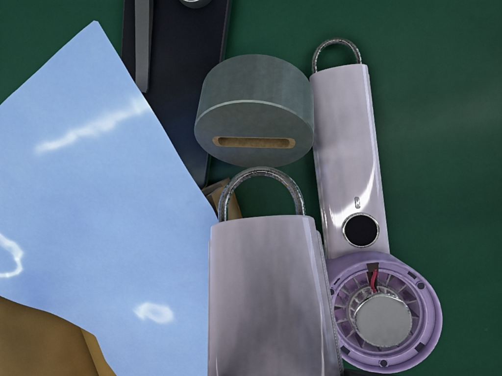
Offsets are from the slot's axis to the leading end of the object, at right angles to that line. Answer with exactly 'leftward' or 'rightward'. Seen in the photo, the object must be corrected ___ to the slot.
leftward
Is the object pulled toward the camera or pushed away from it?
pulled
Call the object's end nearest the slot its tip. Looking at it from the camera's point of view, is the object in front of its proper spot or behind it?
front
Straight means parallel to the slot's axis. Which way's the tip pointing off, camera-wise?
Away from the camera.
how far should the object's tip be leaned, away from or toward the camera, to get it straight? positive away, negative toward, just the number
-1.8°
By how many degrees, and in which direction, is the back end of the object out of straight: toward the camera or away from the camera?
1.8°, toward the camera
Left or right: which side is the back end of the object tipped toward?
Right
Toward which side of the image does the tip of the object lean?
Left
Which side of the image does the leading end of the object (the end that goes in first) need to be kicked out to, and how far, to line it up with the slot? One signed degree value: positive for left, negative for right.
-8.3°
